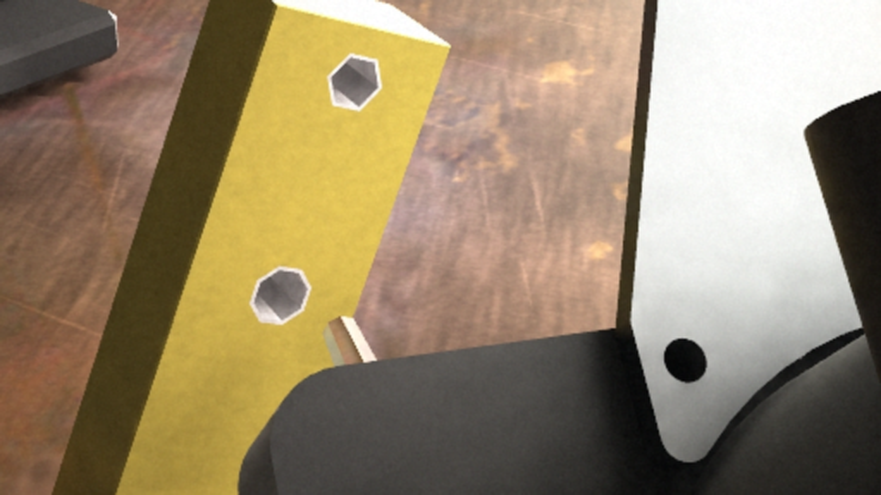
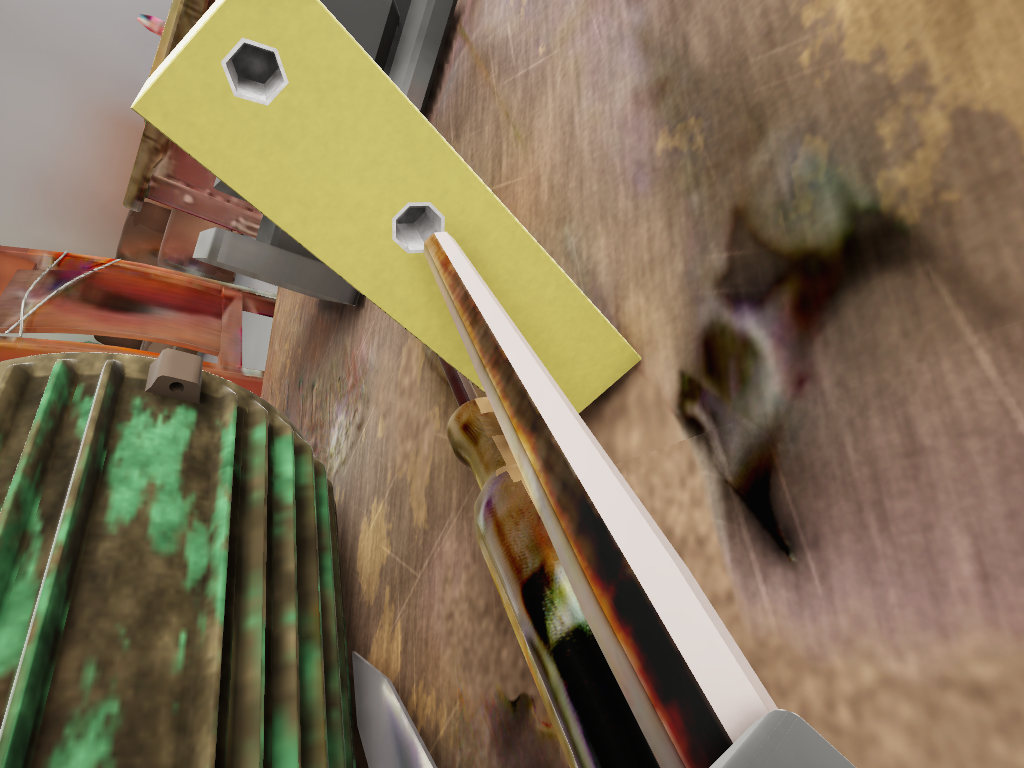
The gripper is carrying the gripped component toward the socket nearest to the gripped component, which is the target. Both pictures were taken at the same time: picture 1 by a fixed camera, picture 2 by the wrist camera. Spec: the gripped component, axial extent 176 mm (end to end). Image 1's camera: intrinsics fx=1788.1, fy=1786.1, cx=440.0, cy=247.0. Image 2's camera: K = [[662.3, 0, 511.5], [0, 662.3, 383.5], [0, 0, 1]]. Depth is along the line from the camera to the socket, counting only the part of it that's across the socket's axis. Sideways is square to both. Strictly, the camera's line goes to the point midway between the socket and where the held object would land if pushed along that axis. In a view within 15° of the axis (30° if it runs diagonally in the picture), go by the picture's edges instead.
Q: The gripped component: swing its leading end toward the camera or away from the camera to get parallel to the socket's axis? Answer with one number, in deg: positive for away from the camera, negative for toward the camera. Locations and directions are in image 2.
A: 13
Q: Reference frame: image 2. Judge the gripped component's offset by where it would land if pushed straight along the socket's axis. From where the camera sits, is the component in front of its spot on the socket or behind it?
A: in front
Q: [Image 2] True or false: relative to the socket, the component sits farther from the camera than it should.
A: False
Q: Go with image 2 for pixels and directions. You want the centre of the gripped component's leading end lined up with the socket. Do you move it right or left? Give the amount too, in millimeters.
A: Left, 2 mm
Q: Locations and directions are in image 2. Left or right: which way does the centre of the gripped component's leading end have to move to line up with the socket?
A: Left
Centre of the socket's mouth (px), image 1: (280, 295)
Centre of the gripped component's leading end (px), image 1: (340, 330)
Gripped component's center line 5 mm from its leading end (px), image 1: (349, 349)
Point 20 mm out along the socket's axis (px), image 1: (330, 349)
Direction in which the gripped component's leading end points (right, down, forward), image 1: [-0.33, -0.59, 0.74]
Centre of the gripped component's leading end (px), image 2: (438, 245)
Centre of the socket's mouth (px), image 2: (418, 228)
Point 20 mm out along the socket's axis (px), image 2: (441, 269)
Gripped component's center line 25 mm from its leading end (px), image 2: (490, 336)
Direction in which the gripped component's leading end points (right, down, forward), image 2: [-0.39, -0.69, 0.61]
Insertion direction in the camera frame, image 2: [-0.31, -0.55, 0.78]
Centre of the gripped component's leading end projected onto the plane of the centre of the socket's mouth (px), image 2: (419, 211)
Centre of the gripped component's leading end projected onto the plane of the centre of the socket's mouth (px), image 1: (297, 285)
